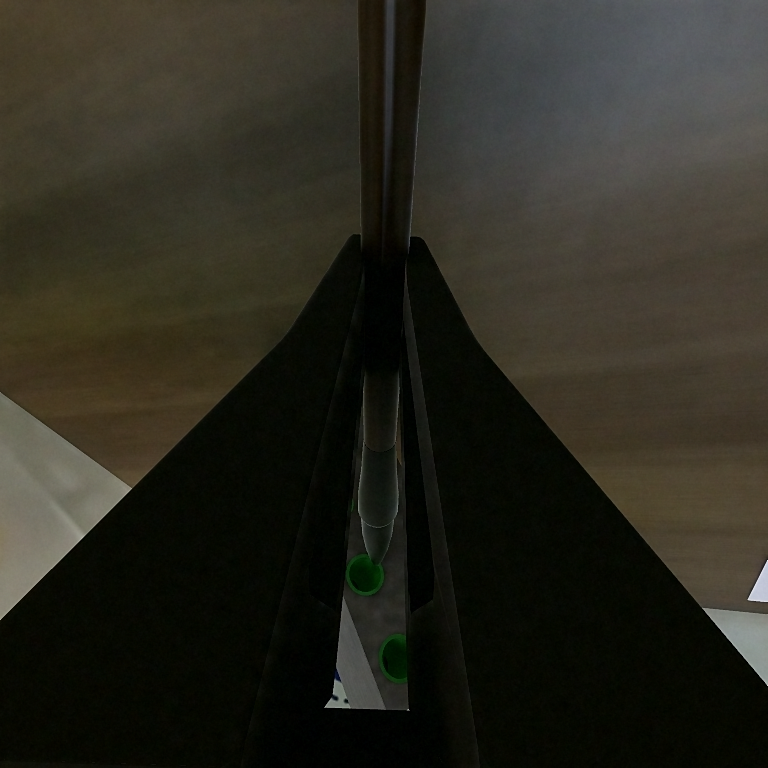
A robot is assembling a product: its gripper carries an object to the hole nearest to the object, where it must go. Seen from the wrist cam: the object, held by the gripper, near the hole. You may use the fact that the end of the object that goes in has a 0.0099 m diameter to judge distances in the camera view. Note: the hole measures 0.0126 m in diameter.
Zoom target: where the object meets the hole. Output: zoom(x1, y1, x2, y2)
zoom(320, 490, 450, 620)
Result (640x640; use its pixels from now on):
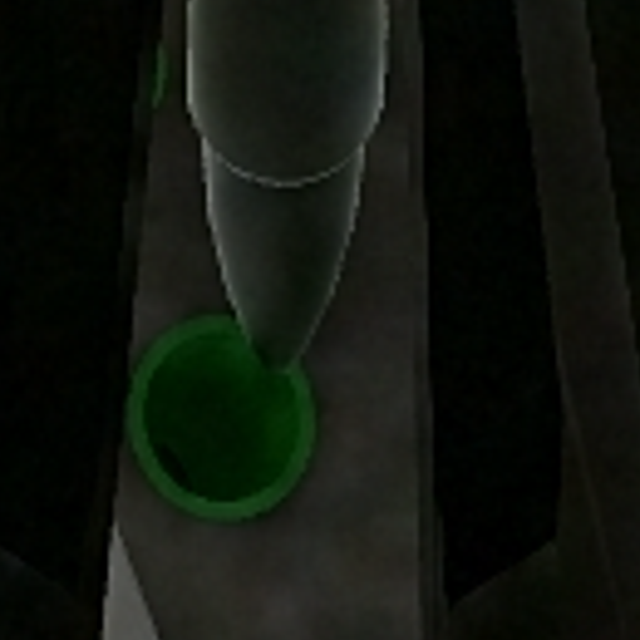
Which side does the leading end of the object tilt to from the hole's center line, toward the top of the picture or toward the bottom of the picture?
Down
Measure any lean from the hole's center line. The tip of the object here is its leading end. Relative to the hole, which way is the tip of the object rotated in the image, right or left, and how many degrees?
Right, 16 degrees
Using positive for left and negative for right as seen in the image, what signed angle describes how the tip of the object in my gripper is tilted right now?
-16°
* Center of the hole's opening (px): (222, 415)
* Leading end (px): (277, 365)
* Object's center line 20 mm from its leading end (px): (281, 239)
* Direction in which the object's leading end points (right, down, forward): [-0.02, 0.70, 0.71]
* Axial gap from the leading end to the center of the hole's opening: 16.0 mm
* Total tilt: 18 degrees
